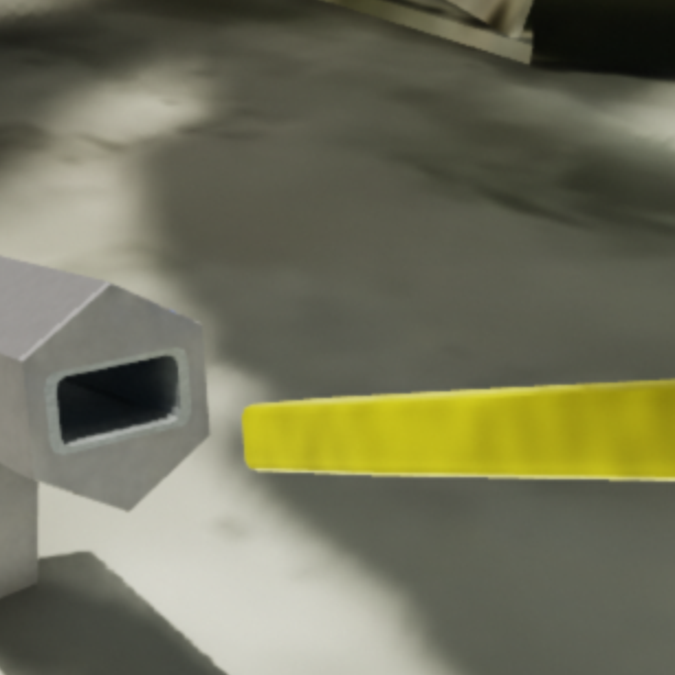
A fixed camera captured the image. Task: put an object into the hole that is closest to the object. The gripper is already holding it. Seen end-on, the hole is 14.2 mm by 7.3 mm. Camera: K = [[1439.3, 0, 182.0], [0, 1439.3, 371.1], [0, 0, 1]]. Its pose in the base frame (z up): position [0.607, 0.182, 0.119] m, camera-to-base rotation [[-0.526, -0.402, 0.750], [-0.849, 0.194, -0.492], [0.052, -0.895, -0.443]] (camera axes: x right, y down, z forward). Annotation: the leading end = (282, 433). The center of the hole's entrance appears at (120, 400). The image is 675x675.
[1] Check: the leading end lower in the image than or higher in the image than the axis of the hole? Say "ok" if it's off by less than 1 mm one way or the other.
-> Higher
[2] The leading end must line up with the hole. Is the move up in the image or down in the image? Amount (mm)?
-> Down, 2.3 mm
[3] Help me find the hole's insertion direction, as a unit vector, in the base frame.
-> [0.97, 0.00, -0.25]
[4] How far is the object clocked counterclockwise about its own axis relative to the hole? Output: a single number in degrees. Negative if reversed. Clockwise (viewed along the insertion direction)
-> -7
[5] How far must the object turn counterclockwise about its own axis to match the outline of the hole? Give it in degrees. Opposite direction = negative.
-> 7
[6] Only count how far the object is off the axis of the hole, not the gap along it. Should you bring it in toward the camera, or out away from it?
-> In toward the camera
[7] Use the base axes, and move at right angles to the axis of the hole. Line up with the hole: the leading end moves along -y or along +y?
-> +y
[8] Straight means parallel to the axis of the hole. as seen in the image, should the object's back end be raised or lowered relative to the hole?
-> it should be lowered.
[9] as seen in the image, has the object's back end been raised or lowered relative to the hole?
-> it's been raised.
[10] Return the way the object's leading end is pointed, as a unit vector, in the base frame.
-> [0.89, 0.01, -0.45]
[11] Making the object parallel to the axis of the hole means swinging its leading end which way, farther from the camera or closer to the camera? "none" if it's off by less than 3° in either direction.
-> Closer
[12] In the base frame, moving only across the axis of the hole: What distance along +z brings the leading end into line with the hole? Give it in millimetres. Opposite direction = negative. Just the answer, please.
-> 0.4
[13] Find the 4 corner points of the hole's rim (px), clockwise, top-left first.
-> (55, 378), (176, 353), (181, 420), (62, 448)
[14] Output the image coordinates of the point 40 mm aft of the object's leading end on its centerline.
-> (610, 428)
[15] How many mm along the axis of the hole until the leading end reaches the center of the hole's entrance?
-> 21.0 mm
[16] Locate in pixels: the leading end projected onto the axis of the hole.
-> (232, 442)
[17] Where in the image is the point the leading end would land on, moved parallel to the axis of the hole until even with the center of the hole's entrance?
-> (166, 393)
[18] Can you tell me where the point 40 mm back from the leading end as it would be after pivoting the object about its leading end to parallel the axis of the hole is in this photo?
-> (617, 550)
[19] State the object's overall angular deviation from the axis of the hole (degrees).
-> 12°
